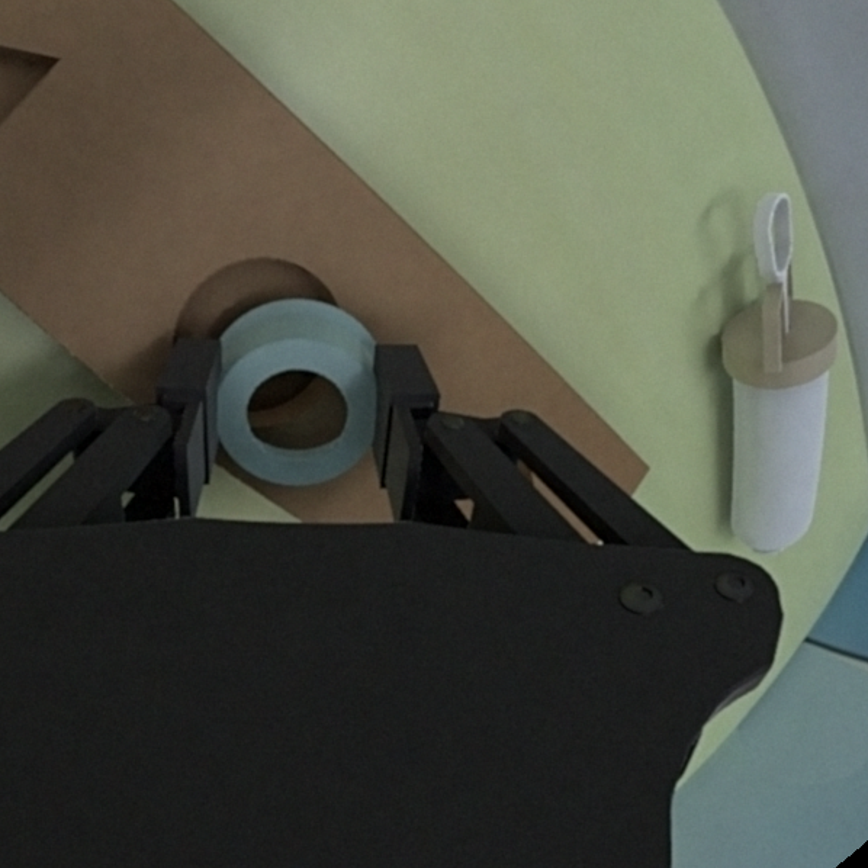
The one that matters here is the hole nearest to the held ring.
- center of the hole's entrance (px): (261, 344)
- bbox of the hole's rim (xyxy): [173, 257, 345, 427]
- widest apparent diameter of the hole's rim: 175 px
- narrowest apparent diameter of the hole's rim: 166 px
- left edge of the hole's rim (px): (172, 348)
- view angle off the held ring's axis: 22 deg
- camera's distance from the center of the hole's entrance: 12.6 cm
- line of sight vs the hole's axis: 18 deg
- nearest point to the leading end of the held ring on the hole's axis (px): (268, 352)
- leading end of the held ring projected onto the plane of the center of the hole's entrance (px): (288, 375)

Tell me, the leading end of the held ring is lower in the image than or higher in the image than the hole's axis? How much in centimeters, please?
0.71 cm lower

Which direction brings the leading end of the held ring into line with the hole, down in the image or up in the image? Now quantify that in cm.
0.71 cm up

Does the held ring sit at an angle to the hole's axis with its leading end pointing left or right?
right

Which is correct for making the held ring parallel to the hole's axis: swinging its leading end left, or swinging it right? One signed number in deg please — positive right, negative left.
-15

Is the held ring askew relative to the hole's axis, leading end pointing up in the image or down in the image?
up

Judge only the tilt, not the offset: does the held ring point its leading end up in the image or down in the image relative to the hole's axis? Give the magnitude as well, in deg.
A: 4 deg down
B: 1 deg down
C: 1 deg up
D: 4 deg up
D
